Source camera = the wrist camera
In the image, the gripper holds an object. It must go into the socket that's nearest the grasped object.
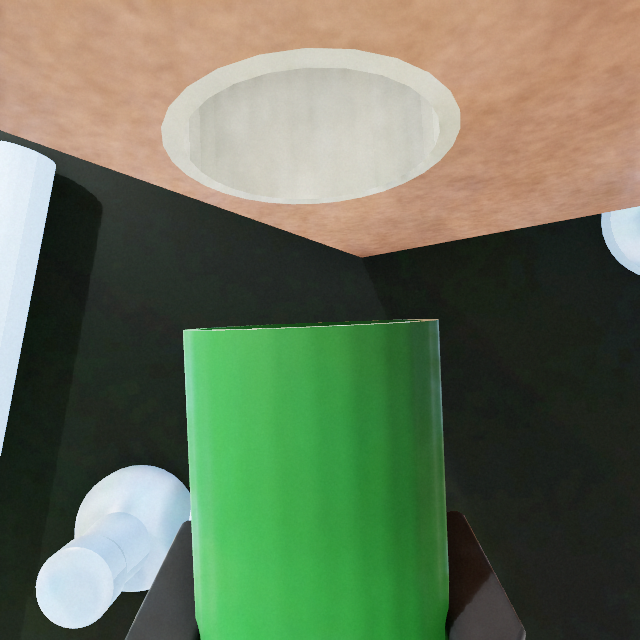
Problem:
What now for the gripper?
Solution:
Swing the object's rear end 4° to the near side, pivoting on its leading end. Move the object 5.2 mm to the far side. Then guide it straight in.

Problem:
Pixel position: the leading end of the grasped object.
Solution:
(311, 324)

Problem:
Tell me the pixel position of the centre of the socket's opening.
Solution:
(312, 153)

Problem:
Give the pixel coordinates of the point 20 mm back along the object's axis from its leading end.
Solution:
(318, 484)

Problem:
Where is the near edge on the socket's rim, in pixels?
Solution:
(309, 67)

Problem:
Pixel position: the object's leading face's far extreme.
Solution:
(312, 322)

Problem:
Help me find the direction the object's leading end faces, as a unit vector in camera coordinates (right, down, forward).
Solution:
[-0.04, -1.00, -0.01]

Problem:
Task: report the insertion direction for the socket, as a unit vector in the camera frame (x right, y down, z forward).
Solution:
[-0.05, -1.00, 0.07]

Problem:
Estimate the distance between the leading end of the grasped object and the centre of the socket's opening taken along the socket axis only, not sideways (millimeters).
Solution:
24.5

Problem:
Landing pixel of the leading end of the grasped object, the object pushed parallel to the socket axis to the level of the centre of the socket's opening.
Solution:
(301, 134)

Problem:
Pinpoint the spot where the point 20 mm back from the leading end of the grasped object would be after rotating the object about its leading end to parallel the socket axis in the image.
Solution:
(320, 488)

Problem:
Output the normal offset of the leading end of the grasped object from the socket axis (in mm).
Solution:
5.4
